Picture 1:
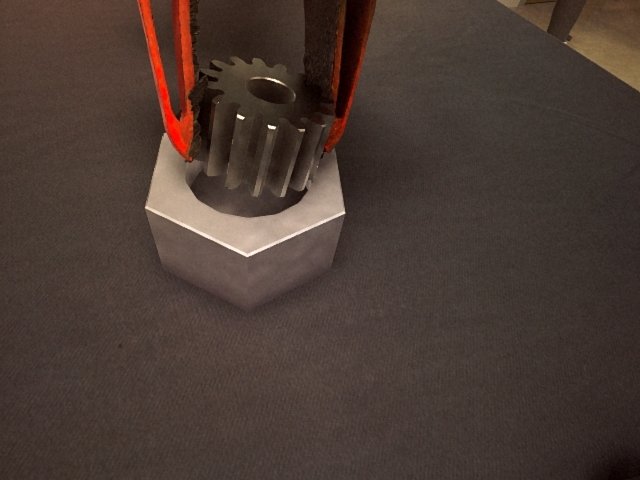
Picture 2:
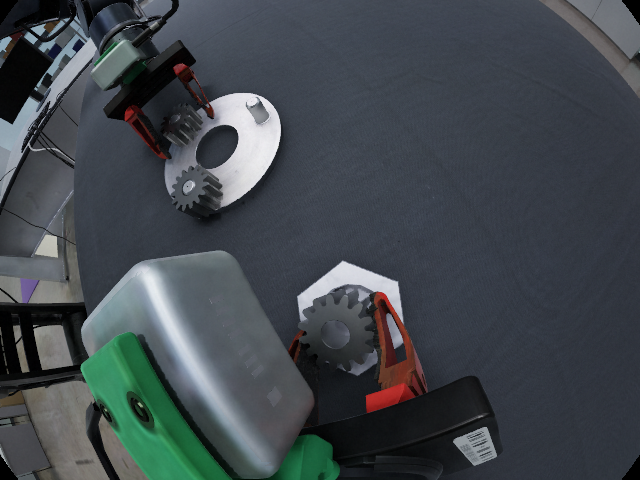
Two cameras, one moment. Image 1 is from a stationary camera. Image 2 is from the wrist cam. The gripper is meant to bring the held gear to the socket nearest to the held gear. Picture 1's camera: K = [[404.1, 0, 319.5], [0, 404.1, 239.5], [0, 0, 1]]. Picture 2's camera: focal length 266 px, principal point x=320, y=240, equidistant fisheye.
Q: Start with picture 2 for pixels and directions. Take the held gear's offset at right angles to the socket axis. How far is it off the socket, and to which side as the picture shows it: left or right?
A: 1.6 mm to the left
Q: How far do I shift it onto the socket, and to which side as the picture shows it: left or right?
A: 1.6 mm to the right
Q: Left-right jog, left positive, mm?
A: -1.6 mm
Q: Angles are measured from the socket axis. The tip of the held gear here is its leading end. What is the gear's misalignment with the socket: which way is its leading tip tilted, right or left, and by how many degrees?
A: Right, 9 degrees
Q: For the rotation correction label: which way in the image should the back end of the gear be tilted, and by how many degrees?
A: Right, 9°
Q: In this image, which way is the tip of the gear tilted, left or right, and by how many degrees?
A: Right, 9 degrees
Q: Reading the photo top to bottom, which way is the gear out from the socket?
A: Toward the bottom
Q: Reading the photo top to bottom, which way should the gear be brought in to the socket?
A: Toward the top
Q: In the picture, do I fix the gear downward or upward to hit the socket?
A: Fix it upward in the picture.
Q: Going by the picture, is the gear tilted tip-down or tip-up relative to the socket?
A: tip-up
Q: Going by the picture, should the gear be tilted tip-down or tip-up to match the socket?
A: tip-down
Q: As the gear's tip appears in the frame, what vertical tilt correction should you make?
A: Tip tilted down
